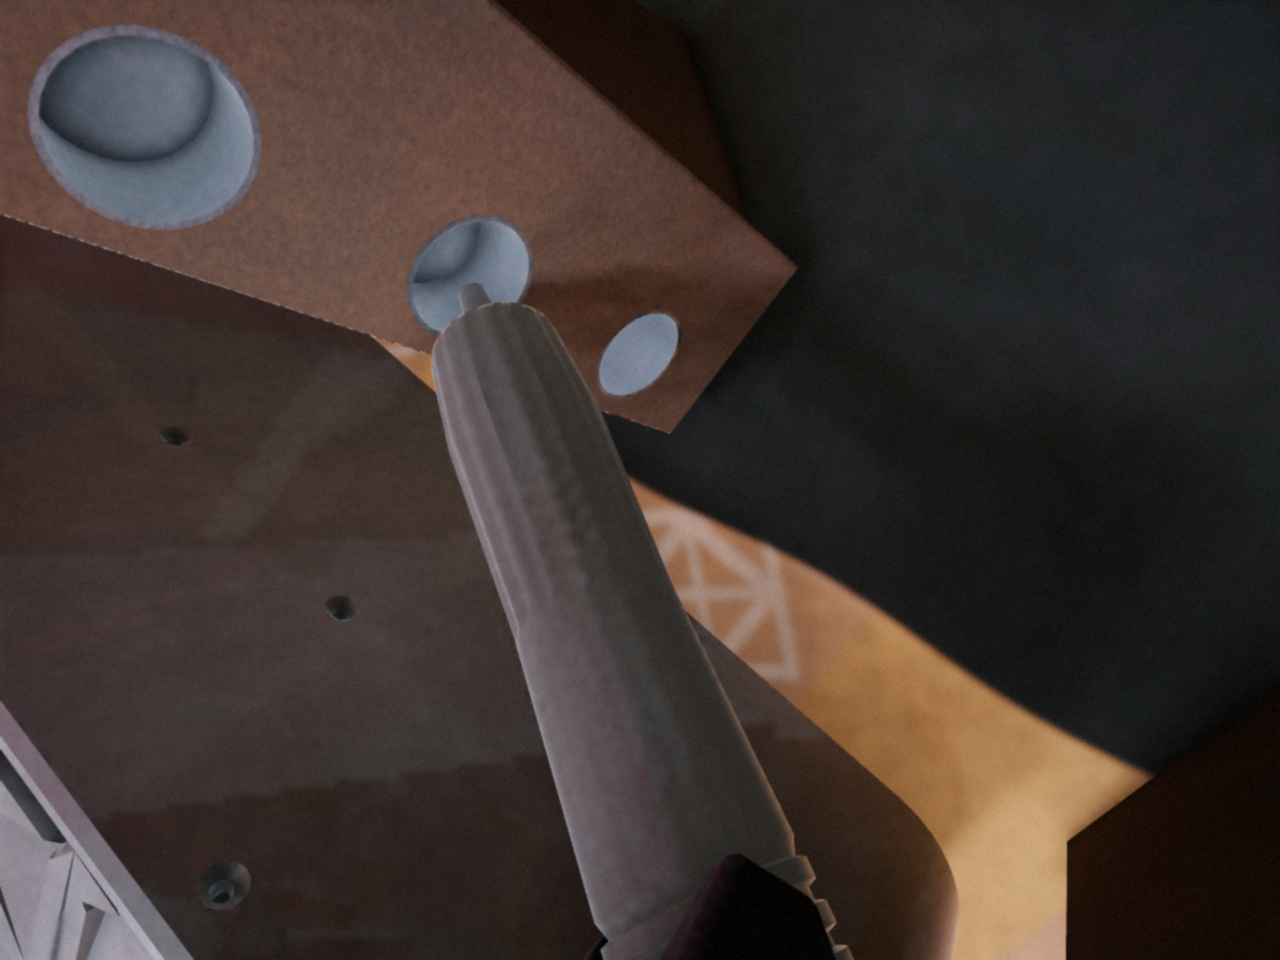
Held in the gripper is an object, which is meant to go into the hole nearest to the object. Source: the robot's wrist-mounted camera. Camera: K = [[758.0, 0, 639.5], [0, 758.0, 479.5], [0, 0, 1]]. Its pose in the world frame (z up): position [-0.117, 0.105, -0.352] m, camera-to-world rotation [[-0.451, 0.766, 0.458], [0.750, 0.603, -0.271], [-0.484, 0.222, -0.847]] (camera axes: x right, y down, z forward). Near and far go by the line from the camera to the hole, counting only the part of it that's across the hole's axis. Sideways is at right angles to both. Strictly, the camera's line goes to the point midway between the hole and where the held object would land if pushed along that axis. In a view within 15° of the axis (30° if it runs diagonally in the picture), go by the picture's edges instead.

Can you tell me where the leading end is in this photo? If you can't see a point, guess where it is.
(473, 294)
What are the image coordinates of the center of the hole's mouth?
(472, 280)
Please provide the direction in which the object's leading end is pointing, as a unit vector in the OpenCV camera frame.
[-0.36, -0.77, 0.53]
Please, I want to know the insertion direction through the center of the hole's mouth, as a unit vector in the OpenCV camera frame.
[-0.58, -0.64, 0.51]
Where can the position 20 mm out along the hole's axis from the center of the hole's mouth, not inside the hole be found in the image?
(511, 323)
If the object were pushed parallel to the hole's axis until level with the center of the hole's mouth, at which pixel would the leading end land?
(463, 283)
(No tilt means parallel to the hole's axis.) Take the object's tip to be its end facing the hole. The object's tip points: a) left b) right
b
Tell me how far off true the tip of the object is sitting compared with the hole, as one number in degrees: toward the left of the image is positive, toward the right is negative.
-14°
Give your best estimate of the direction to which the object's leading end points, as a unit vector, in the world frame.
[-0.18, -0.88, -0.45]
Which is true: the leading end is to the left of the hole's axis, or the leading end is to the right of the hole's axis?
Left
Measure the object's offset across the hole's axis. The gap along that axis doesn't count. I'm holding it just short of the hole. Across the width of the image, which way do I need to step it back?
To the right.
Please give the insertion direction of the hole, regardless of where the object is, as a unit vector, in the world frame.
[0.00, -0.96, -0.29]
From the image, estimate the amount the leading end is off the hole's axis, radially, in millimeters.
3
